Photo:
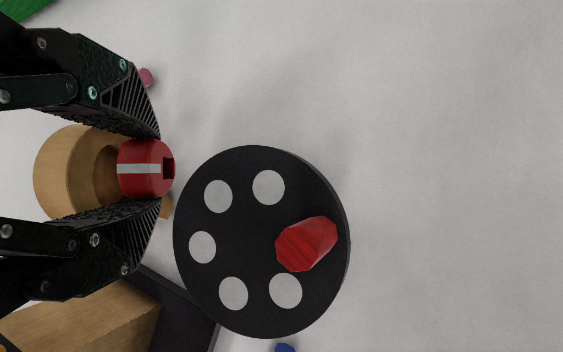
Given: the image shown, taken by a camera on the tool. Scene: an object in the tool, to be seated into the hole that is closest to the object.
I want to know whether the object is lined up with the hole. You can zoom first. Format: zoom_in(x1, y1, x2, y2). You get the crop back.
zoom_in(20, 110, 150, 240)
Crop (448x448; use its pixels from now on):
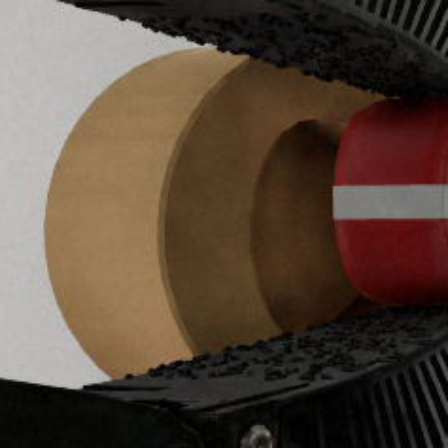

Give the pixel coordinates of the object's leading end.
(386, 202)

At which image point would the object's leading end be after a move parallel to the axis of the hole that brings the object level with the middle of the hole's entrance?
(327, 202)

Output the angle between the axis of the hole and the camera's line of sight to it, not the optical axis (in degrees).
43

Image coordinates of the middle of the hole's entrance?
(342, 231)

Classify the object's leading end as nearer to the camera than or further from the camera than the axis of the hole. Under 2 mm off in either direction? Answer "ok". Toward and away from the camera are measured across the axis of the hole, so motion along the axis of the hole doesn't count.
Nearer

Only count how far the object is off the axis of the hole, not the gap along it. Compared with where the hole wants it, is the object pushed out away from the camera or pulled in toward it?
Pulled in

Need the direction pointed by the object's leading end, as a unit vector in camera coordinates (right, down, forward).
[-0.99, 0.00, 0.14]

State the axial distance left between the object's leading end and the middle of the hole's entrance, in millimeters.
13

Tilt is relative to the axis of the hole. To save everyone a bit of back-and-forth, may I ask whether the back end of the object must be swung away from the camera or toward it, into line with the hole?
Toward

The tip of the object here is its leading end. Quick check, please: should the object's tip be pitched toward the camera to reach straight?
No
